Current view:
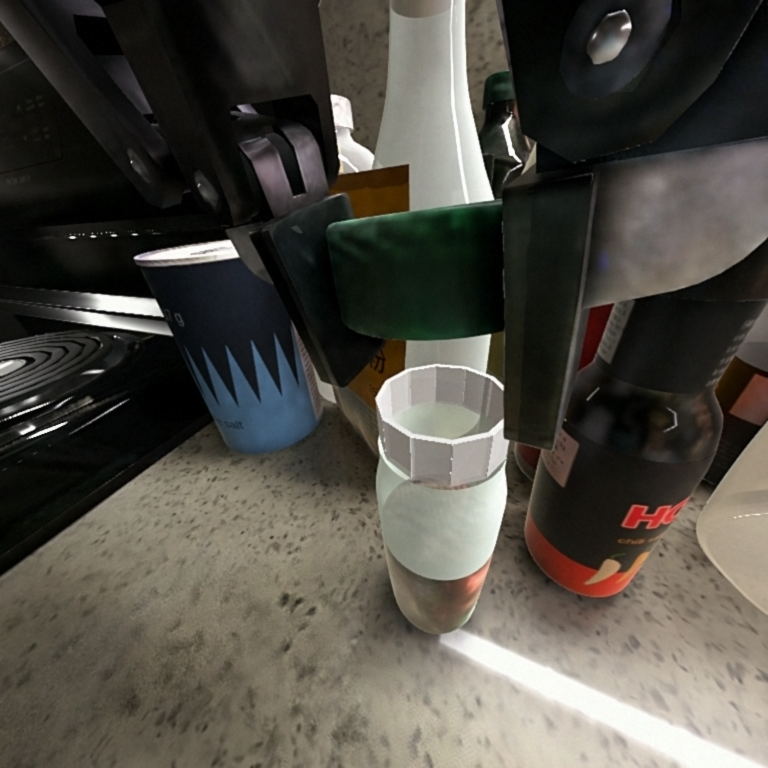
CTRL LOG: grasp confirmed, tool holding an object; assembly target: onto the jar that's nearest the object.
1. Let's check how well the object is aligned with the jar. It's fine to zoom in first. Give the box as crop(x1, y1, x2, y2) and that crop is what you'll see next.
crop(230, 140, 660, 570)
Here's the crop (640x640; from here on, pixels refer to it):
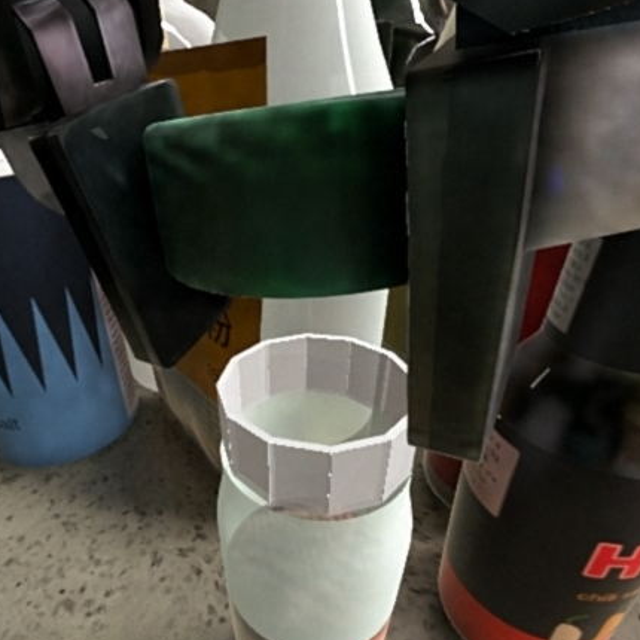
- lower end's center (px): (312, 246)
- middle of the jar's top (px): (316, 381)
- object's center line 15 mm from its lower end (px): (308, 126)
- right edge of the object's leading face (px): (475, 234)
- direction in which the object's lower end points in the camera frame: [0.12, 0.87, 0.48]
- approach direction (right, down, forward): [0.07, 0.85, 0.53]
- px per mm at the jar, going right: 5.7
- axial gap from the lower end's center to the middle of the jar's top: 26 mm
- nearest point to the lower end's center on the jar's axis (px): (322, 237)
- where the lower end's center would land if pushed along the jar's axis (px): (307, 395)
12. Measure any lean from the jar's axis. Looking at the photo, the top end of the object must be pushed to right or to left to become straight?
right
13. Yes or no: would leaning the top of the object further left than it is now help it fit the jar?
no
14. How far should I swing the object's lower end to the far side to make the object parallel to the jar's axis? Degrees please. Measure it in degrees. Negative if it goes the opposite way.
2
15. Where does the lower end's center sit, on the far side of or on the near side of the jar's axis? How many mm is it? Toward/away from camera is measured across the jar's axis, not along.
near side, 4 mm
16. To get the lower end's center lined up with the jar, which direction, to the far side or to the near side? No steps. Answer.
far side
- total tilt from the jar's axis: 4°
